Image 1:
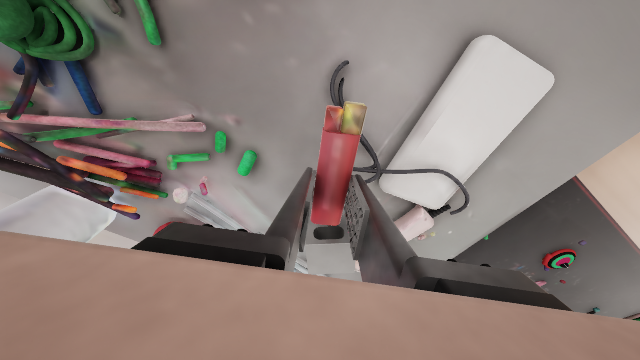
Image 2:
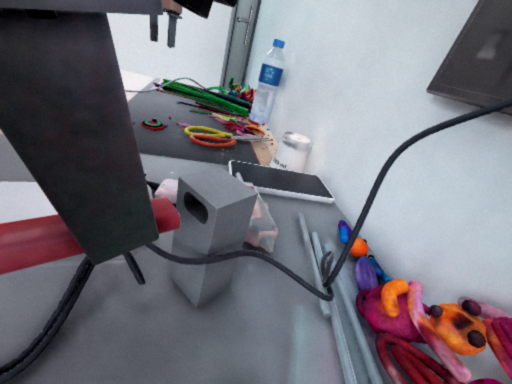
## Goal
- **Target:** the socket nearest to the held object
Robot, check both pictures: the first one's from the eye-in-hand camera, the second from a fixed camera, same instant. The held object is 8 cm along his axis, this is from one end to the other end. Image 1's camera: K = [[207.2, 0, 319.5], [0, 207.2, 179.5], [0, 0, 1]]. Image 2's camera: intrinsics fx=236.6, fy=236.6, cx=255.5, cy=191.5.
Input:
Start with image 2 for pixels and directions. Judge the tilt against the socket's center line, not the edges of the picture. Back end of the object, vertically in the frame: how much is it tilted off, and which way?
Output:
7°, up

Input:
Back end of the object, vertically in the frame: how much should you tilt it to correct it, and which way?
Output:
7°, down

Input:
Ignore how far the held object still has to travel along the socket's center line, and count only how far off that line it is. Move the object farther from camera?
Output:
Yes

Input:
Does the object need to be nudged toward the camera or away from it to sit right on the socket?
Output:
Away from it

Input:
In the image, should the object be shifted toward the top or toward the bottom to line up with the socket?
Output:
Toward the bottom

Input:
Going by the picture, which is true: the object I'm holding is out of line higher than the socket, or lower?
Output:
higher

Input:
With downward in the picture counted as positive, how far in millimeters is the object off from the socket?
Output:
-1.6 mm

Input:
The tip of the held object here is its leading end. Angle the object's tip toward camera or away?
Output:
away
